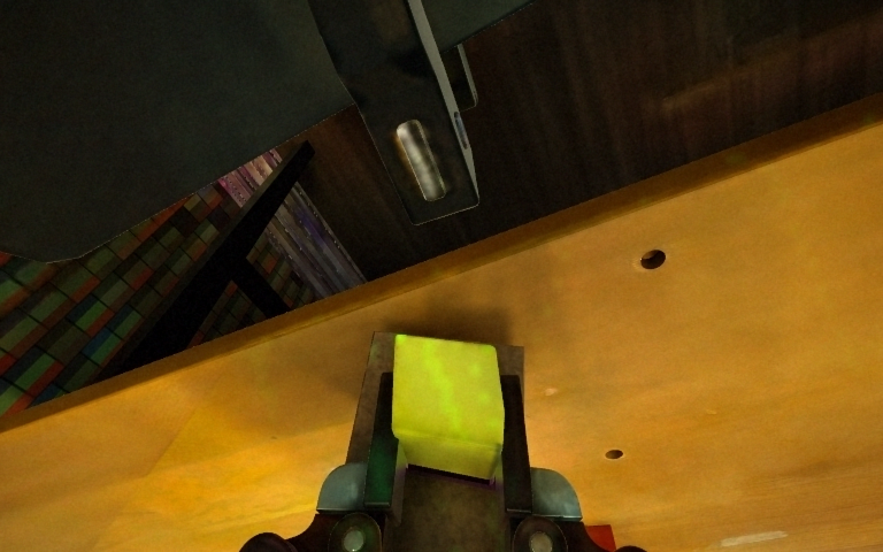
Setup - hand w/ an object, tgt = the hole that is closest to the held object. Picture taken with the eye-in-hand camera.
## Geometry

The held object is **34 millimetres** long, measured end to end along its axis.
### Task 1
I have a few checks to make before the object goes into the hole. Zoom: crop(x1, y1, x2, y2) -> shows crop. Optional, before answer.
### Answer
crop(360, 360, 530, 530)
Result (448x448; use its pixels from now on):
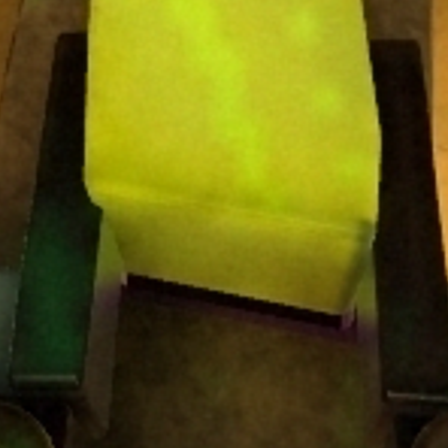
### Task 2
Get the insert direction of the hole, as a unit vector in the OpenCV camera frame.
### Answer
[0.01, 0.53, 0.85]
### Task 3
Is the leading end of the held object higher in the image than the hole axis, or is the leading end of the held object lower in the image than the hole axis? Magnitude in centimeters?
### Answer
0.0 cm
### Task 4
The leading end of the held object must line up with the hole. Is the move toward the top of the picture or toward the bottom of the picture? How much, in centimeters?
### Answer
0.0 cm
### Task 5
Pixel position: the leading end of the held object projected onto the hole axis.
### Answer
(232, 174)
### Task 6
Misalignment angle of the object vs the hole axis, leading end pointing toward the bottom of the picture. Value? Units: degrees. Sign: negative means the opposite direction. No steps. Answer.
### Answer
4
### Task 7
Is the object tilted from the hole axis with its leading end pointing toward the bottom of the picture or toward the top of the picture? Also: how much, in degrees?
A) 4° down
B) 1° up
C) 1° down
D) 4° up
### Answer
A
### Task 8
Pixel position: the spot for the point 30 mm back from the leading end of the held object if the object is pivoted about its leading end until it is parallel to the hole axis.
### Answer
(228, 106)
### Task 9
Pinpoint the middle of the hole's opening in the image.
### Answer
(231, 187)
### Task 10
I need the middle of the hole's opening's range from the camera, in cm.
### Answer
16.1 cm
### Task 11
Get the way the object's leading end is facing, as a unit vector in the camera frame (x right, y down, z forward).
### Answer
[0.02, 0.59, 0.81]
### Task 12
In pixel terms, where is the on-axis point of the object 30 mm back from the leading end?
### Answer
(224, 87)
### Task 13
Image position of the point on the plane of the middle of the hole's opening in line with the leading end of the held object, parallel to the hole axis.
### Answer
(227, 189)
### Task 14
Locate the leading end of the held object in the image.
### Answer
(227, 176)
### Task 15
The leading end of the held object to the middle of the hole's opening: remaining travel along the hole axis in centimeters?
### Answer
Unclear from nearly end-on: about 0 to 0.9 cm. A side view would help.
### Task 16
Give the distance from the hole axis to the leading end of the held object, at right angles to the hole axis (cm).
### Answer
0.1 cm
